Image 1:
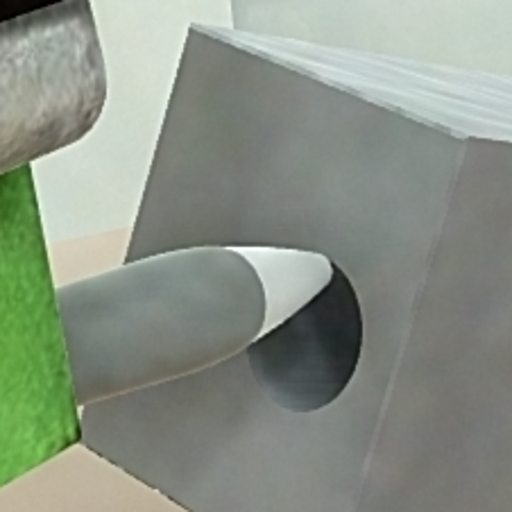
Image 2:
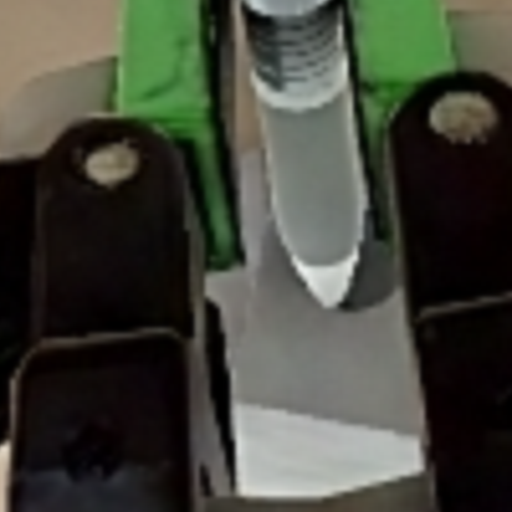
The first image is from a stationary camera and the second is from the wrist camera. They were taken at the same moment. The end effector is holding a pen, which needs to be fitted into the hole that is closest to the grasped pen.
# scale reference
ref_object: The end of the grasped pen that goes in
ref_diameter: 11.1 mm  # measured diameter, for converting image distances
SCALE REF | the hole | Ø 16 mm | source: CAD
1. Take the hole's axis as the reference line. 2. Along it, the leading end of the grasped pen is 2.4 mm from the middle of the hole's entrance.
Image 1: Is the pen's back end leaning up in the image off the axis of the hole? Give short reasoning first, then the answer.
Leading end at (318, 269)
30 mm back along its center line: (131, 327)
If it were straight, that would be at (92, 253)
The difference has a component of 71.9 px down in the image
At about 11.21 px/mm, that's 71.9 / 11.21 = 6.4 mm
Its back end leans asin(6.4 / 30) = 12° that way, so its leading end points up in the image
Answer: no
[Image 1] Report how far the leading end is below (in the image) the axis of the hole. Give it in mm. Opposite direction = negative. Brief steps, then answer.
Leading end at (318, 269), hole at (302, 332)
Gap along the axis ≈ 2.4 mm
Pushed straight in, it lands at (335, 271)
Its miss has a component of 63.2 px up in the image
Scale that way ≈ 10.03 px/mm
Offset = 63.2 / 10.03 = 6.3 mm
Answer: -6.3
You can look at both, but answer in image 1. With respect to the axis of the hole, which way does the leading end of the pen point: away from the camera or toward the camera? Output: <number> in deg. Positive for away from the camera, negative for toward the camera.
+9
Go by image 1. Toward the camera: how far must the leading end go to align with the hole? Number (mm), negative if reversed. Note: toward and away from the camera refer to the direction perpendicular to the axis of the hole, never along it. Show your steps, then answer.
Image 1: leading end at (318, 269), hole at (302, 332)
Image 2: leading end at (331, 296), hole at (351, 258)
Let g be the gap along the axis, d the offset away from image 1's camera, and s the offset downward in image 1
s ≈ -6.3 mm
In image 1 it looks -1.3 mm out along the axis: 0.68 g + 0.73 d + 0.01 s = -1.3
In image 2 it looks -0.8 mm across the axis (right is positive): 0.9 d - 0.43 s = -0.8
Solving: g = 2.4 mm, d = -3.9 mm
Answer: -3.9
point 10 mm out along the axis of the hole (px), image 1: (232, 329)
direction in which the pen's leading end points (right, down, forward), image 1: [0.58, -0.17, 0.79]
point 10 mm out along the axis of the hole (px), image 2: (360, 233)
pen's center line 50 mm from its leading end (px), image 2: (300, 75)
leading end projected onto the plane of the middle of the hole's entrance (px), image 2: (329, 302)
